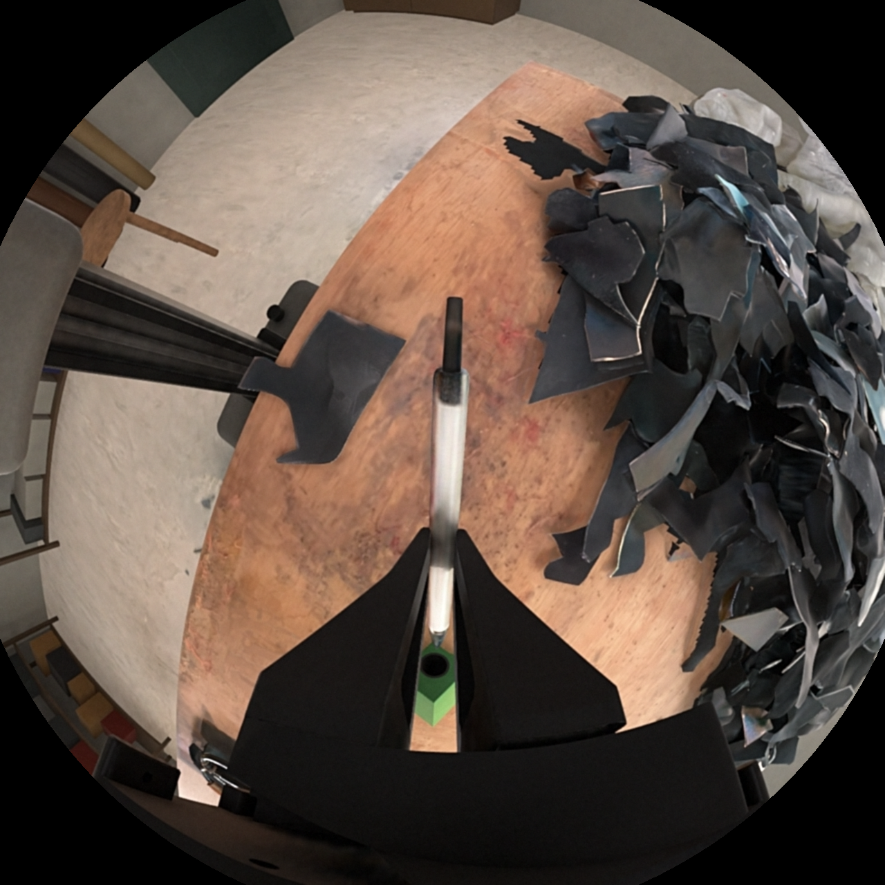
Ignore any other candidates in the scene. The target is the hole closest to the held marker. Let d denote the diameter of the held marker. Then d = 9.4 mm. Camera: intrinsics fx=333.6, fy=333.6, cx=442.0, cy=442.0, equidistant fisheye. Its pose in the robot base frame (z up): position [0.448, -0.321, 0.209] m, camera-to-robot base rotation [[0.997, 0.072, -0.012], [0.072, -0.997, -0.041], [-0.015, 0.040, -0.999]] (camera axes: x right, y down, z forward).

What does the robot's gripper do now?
It's lined up and straight, so slide it straight in.

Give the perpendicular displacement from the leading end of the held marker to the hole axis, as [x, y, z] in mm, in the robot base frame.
[-0.8, -0.3, 0.6]

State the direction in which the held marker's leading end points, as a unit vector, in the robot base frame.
[0.02, -0.92, -0.40]

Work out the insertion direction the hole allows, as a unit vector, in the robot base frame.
[0.02, -0.91, -0.41]

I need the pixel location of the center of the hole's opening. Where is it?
x=434, y=665

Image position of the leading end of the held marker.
x=436, y=649

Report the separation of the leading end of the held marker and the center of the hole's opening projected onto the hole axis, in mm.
18

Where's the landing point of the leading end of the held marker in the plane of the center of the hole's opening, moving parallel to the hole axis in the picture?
x=436, y=664

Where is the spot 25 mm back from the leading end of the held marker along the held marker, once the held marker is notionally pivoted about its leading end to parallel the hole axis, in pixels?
x=438, y=623

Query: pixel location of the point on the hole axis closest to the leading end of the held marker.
x=435, y=650

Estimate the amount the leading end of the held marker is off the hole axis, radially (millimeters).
1
